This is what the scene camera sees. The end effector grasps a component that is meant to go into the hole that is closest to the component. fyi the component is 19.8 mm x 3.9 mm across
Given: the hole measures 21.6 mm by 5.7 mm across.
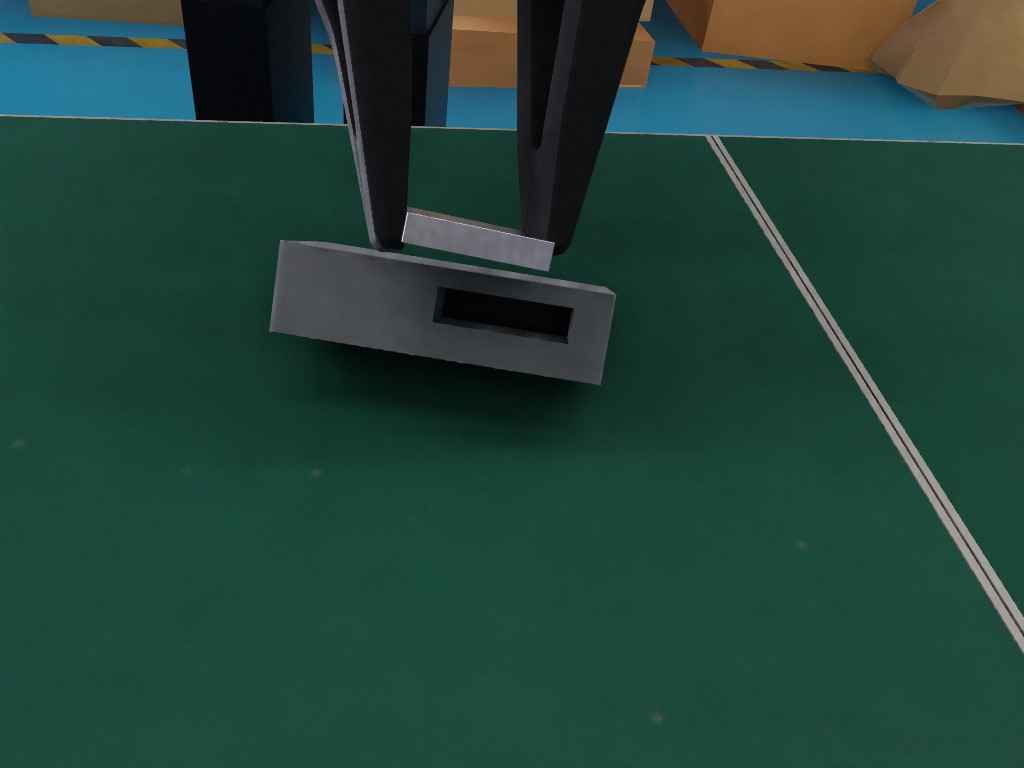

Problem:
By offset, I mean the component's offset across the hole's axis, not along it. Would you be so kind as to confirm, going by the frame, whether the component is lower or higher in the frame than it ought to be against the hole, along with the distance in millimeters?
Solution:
Higher, 13 mm
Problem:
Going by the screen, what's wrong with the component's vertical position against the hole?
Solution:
It's high
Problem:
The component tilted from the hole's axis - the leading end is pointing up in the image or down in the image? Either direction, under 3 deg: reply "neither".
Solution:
up
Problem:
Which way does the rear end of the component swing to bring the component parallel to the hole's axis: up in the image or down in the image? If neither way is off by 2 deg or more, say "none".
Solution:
up
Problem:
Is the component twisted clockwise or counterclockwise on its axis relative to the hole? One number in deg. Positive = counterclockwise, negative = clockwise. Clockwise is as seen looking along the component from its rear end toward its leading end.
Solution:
-3
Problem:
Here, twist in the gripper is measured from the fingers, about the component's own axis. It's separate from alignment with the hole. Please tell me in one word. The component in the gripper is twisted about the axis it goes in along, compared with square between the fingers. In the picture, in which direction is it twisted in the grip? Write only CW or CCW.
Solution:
CW
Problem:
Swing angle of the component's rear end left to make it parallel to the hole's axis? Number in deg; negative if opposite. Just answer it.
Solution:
+14
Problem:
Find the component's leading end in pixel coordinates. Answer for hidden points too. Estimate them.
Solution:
(456, 230)
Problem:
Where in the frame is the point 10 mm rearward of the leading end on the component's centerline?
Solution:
(467, 236)
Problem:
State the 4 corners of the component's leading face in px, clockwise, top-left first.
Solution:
(393, 203), (523, 230), (517, 256), (388, 230)
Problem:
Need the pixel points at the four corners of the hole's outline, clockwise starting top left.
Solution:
(437, 286), (574, 308), (568, 344), (432, 322)
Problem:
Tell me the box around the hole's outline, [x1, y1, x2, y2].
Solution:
[432, 286, 574, 344]
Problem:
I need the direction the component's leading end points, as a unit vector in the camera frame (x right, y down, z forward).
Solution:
[-0.21, -0.24, 0.95]
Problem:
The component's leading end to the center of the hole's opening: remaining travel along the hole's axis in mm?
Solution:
Can't tell exactly from nearly end-on: roughly 0 to 10 mm. A look from the side would settle it.
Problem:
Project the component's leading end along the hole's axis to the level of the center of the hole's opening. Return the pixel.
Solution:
(460, 231)
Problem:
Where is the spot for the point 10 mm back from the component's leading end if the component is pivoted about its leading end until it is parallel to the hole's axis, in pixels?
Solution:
(449, 229)
